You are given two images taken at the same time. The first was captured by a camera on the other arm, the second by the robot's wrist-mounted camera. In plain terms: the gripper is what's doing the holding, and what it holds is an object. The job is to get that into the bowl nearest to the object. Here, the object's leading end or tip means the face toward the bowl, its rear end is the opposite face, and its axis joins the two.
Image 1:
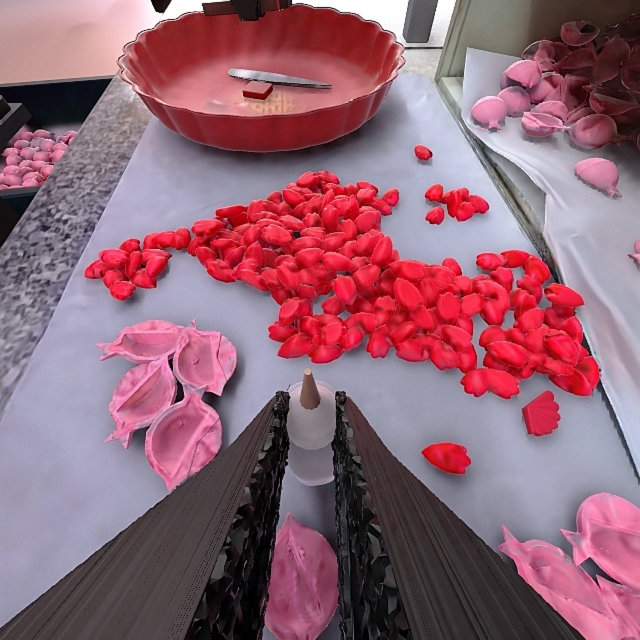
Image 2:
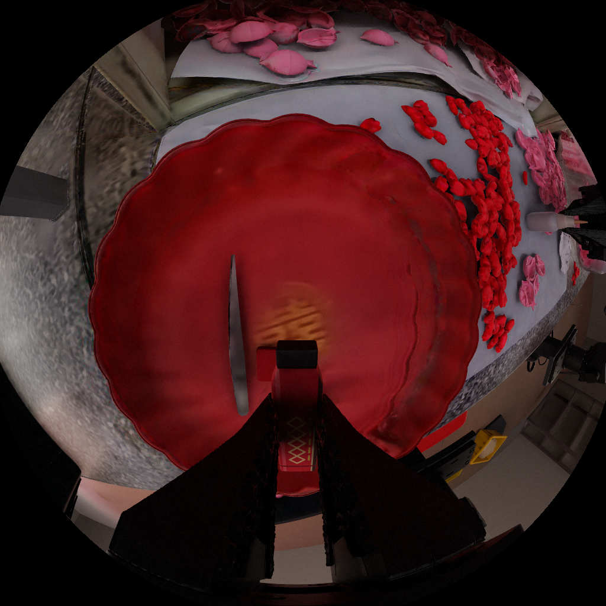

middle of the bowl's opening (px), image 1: (265, 47)
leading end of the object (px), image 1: (248, 12)
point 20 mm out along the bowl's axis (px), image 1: (261, 17)
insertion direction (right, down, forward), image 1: [-0.01, 0.52, 0.86]
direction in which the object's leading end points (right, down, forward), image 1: [0.08, 0.61, 0.78]
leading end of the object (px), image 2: (297, 415)
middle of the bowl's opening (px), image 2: (299, 367)
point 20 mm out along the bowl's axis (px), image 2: (304, 389)
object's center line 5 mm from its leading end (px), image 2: (297, 423)
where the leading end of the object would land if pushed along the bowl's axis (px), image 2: (293, 388)
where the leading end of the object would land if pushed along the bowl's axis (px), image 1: (253, 44)
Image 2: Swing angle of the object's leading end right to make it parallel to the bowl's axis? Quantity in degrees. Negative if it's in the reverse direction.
-6
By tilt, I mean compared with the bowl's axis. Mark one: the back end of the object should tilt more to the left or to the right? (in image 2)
right
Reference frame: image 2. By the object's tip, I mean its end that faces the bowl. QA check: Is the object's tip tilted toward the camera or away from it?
The tip is tilted 6° toward the camera.
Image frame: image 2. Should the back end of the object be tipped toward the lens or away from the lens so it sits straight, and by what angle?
Toward the lens, 6°
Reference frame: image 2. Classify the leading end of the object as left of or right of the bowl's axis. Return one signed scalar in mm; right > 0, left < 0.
-5.0
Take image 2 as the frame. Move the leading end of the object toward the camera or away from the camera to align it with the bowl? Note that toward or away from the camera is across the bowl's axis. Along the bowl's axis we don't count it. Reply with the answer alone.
toward
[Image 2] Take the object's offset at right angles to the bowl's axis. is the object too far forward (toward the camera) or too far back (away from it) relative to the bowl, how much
too far back, 12.1 mm
